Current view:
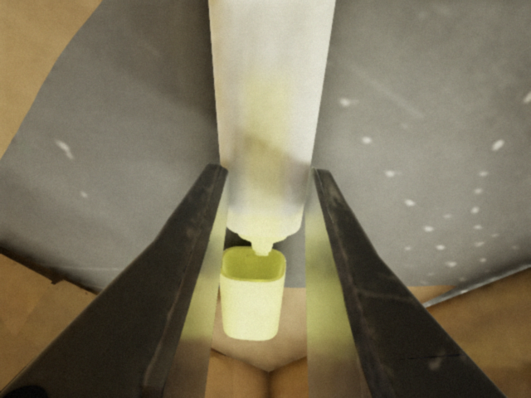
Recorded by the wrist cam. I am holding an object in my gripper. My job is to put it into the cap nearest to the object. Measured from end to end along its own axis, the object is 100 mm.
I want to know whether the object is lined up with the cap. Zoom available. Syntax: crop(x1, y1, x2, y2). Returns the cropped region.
crop(200, 170, 320, 290)
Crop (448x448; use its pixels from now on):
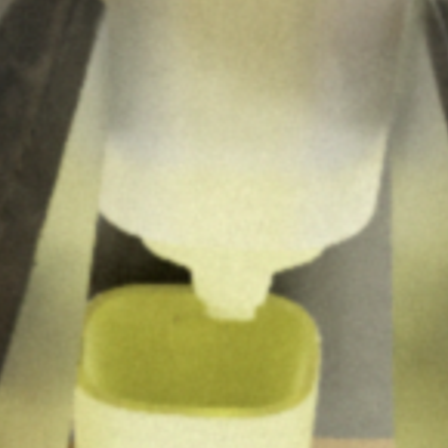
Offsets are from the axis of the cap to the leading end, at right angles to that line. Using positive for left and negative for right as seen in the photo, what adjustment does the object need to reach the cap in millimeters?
+3.2 mm
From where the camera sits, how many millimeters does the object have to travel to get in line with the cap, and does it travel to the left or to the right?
3.2 mm, to the left
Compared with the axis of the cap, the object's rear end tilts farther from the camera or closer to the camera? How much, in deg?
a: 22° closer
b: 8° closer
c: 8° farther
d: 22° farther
b
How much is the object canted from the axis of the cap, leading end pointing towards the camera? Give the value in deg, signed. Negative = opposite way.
-8
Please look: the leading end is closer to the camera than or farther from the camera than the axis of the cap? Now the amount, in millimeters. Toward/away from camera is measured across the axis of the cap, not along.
farther, 2.4 mm
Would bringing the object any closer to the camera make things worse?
No
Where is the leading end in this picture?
[230, 314]
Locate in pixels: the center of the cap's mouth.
[195, 348]
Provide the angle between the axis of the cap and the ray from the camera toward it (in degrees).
38°
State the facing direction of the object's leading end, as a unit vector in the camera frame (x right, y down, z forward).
[-0.03, 0.63, 0.78]
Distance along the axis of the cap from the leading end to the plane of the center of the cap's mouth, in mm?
2.3 mm
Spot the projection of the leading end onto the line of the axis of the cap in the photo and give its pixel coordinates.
[196, 333]
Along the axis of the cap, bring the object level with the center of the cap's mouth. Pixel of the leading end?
[229, 329]
